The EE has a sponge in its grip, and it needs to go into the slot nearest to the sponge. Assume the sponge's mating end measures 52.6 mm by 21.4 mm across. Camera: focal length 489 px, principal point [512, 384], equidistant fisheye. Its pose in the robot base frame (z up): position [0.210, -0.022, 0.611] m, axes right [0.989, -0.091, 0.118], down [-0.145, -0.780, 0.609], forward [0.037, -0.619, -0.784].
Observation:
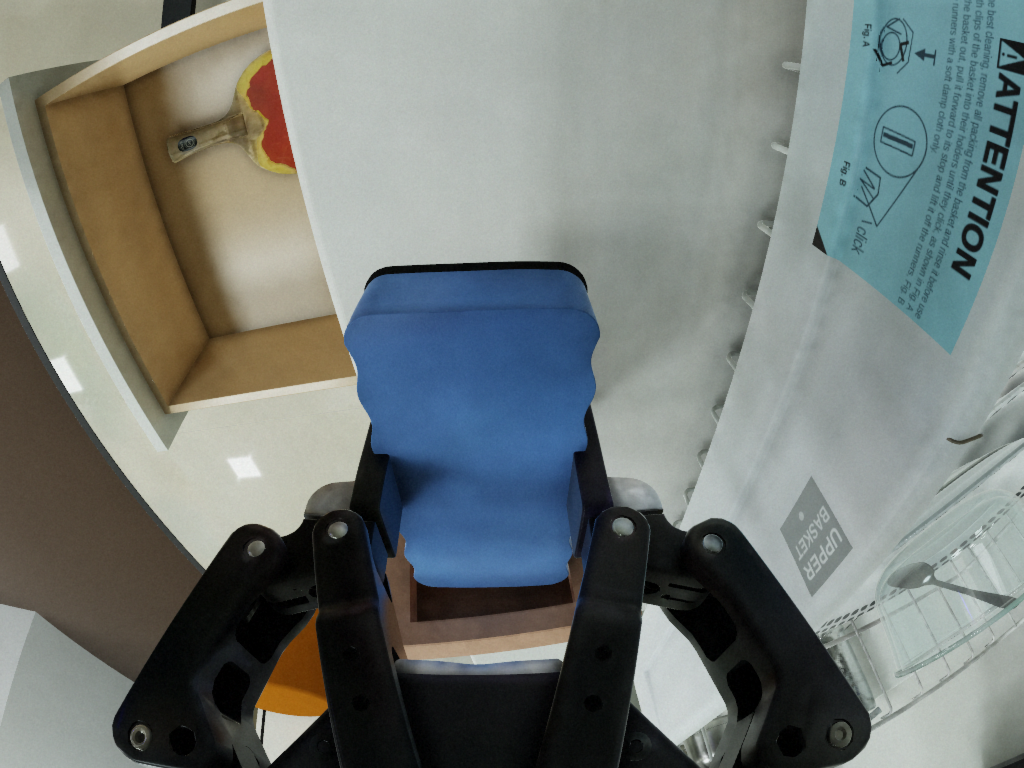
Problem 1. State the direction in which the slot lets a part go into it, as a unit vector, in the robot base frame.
[0.00, -1.00, 0.00]
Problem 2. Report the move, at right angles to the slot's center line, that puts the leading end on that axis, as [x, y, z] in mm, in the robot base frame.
[-2.2, 0.0, 6.7]
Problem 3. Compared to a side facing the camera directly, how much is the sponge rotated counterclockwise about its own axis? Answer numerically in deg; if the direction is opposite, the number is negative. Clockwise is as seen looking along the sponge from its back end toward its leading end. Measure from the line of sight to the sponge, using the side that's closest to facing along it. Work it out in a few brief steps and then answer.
Across its leading end, its midline runs from [428, 562] to [557, 559]
Square to the camera, that would run from [428, 566] to [556, 555]
So it's rolled about 4° clockwise
Answer: -4
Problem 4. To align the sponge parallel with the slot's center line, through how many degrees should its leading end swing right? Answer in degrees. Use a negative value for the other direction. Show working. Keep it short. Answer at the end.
Leading end at [492, 561]
50 mm back along its center line: [484, 468]
If it were straight, that would be at [471, 470]
The difference has a component of 13.9 px right
At about 3.58 px/mm, that's 13.9 / 3.58 = 3.9 mm
Its back end leans asin(3.9 / 50) = 4° that way, so its leading end points left
Answer: +4
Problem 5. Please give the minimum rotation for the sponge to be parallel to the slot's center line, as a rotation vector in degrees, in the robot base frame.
[0, 0, 4]
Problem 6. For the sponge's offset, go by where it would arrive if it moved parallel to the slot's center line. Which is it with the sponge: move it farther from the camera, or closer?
Move it closer to the camera, 6.4 mm.
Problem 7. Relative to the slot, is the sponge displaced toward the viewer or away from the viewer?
Away from the viewer
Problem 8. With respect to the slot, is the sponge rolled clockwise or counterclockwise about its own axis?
clockwise
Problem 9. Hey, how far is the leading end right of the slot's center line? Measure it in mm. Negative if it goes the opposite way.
+3.0
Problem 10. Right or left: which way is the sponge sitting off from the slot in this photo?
right
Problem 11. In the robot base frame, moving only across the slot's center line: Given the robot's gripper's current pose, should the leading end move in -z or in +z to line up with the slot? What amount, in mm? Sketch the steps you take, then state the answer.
Move right ≈ -3.0 mm, along [0.99, 0.00, -0.12]
Move away from the camera ≈ -6.4 mm, along [-0.12, 0.00, -0.99]
z: -3.0 × -0.12 + -6.4 × -0.99 = 6.7 mm
Answer: +z, 6.7 mm
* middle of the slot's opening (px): [489, 581]
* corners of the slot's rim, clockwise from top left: [409, 559], [563, 539], [577, 601], [409, 623]
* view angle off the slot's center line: 29 degrees
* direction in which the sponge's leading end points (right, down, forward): [0.01, 0.79, 0.61]
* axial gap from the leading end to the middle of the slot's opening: 2.2 mm
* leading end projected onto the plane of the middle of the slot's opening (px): [493, 565]
